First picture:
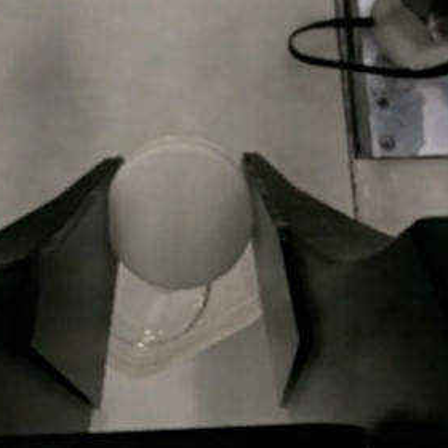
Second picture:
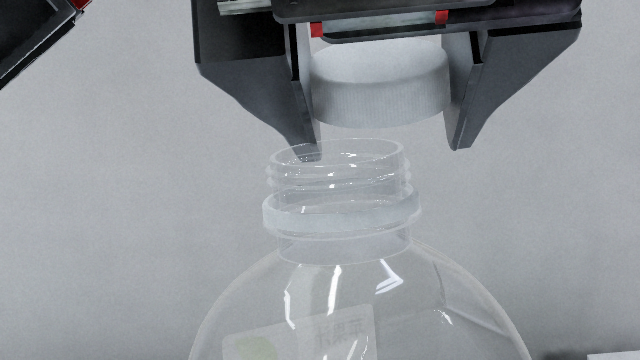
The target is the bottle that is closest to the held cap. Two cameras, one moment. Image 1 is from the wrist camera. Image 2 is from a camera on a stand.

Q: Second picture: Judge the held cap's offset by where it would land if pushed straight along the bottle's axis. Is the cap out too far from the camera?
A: Yes

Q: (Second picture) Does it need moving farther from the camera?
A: No.

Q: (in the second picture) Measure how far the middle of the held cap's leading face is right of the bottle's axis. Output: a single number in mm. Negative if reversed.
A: 12.4

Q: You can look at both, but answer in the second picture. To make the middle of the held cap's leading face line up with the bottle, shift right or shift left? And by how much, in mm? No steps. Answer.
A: Left, 12.4 mm

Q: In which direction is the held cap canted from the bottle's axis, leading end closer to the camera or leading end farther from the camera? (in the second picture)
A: Farther

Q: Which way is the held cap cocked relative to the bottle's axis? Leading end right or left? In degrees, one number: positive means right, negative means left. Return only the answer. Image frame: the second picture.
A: -0.2
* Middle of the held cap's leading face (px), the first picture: [180, 205]
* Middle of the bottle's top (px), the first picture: [141, 285]
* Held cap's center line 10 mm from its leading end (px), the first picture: [179, 214]
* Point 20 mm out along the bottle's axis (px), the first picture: [130, 302]
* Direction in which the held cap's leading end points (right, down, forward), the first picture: [0.01, -0.02, 1.00]
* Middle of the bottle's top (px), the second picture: [336, 151]
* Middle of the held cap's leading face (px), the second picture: [379, 102]
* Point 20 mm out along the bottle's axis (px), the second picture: [329, 74]
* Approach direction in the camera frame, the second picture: [0.09, 0.97, 0.22]
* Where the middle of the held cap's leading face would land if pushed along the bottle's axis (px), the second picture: [381, 131]
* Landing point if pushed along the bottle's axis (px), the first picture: [182, 203]
